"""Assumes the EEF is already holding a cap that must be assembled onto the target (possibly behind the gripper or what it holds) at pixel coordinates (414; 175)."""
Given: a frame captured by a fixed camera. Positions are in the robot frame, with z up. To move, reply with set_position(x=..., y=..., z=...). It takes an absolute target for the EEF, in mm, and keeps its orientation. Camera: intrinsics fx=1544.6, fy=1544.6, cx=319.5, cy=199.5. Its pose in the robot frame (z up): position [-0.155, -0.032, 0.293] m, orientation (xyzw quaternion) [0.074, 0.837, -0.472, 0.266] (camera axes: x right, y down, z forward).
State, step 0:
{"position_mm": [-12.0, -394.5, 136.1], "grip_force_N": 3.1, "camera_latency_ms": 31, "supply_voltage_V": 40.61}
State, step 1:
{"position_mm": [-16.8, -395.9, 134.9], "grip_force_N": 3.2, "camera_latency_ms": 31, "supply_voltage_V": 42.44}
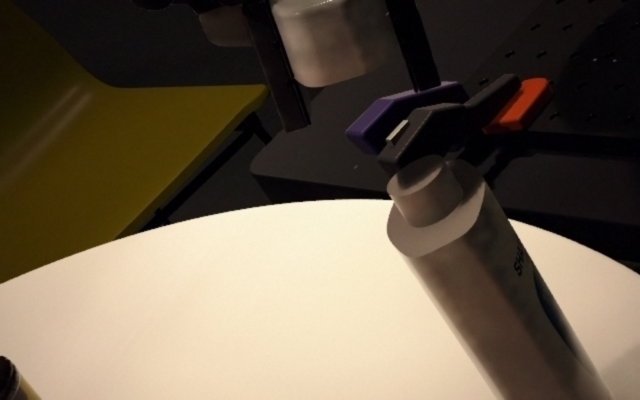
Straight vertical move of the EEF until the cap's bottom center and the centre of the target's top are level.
set_position(x=-16.8, y=-395.9, z=93.0)
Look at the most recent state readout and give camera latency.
31 ms
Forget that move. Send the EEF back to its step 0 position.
set_position(x=-12.0, y=-394.5, z=136.1)
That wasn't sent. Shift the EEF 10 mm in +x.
set_position(x=-6.8, y=-395.9, z=134.9)
